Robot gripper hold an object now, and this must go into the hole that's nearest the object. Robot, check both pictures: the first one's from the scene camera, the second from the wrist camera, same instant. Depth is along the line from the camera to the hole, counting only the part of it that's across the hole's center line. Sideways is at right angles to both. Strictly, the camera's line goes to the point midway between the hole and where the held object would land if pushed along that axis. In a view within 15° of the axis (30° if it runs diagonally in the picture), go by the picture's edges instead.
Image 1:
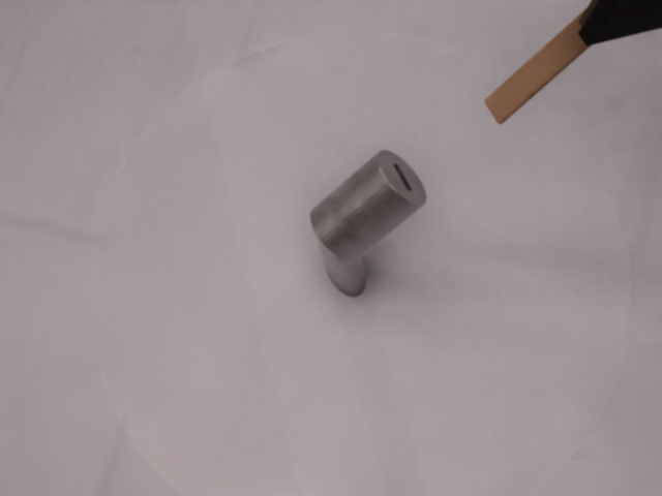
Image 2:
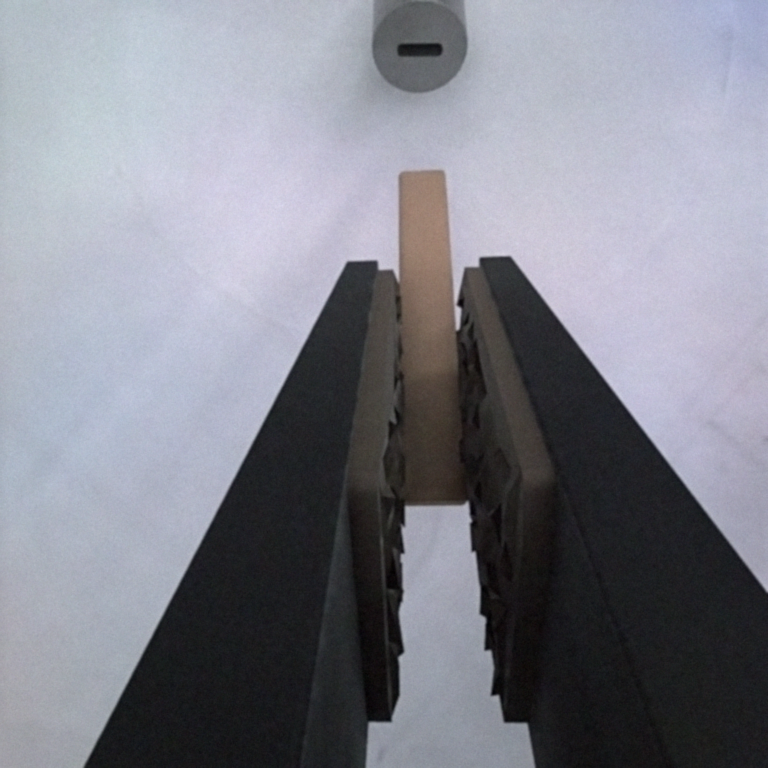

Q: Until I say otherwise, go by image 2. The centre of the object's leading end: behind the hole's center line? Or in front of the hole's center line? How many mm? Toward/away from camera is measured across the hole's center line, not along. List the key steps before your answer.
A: Image 2: leading end at [421, 173], hole at [419, 50]
Image 1: leading end at [491, 113], hole at [402, 177]
Let g be the gap along the axis, d the offset away from image 2's camera, and s the offset to the right in image 2
s ≈ -0.3 mm
In image 2 it looks 19.5 mm out along the axis: 0.52 g + 0.85 d = 19.5
In image 1 it looks 29.0 mm out along the axis: 0.93 g + 0.34 d + 0.15 s = 29.0
Solving: g = 29.4 mm, d = 4.9 mm
So: Behind, 4.9 mm
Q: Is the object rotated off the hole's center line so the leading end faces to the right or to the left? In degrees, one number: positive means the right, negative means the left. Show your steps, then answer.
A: Leading end at [421, 173]
50 mm back along its center line: [430, 411]
If it were straight, that would be at [428, 421]
The difference has a component of 2.3 px to the right
At about 7.25 px/mm, that's 2.3 / 7.25 = 0.3 mm
Its tail end leans asin(0.3 / 50) = 0° that way
So: 0
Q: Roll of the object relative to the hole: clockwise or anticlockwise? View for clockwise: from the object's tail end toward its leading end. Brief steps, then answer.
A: Across its leading end, its midline runs from [398, 174] to [445, 172]
Matched to the hole, that would run from [398, 173] to [445, 172]
So it's rolled about 2° anticlockwise
So: Anticlockwise
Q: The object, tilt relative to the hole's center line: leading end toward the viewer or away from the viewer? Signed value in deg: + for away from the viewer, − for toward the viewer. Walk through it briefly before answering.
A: If it were straight, the object would be seen about 41° from end-on
It's seen about 38° from end-on
Its tail end leans 41 - 38 = 3° toward the viewer, so its leading end points away from the viewer
So: 3
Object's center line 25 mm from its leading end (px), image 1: [560, 52]
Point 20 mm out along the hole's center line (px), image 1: [456, 132]
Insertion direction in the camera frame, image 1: [-0.69, 0.58, 0.44]
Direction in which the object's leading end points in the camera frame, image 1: [-0.65, 0.58, 0.48]
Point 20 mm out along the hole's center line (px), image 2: [421, 115]
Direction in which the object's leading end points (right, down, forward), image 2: [0.01, -0.84, 0.54]
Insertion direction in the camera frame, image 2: [0.01, -0.87, 0.49]
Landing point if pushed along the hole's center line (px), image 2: [419, 73]
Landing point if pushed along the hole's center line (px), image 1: [412, 179]
